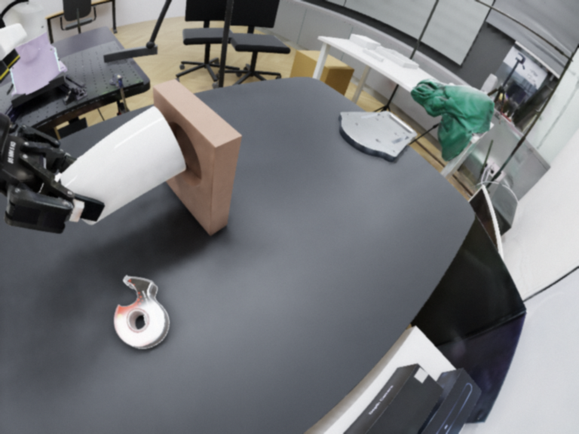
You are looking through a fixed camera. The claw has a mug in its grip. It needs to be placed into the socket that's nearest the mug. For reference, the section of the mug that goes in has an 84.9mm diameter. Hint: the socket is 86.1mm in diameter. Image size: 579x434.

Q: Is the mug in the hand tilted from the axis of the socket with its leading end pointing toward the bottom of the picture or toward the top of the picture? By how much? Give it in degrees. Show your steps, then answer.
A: Leading end at (168, 138)
50 mm back along its center line: (131, 160)
If it were straight, that would be at (130, 156)
The difference has a component of 3.9 px toward the bottom of the picture
At about 0.88 px/mm, that's 3.9 / 0.88 = 4.4 mm
Its tail end leans asin(4.4 / 50) = 5° that way, so its leading end points toward the top of the picture
Final answer: up, 5 degrees
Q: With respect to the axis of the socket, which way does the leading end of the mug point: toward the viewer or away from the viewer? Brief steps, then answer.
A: If it were straight, the mug would be seen about 71° from end-on
It's seen about 81° from end-on
Its tail end leans 81 - 71 = 10° away from the viewer, so its leading end points toward the viewer
Final answer: toward
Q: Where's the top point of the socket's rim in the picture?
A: (168, 122)
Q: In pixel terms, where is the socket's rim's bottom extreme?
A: (195, 187)
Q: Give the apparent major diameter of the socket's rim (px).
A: 70 px
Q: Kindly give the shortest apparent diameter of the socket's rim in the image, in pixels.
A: 25 px
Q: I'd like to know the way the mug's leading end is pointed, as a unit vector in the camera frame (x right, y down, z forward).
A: [0.74, -0.55, 0.39]
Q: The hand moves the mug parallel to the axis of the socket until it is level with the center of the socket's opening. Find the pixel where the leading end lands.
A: (174, 135)
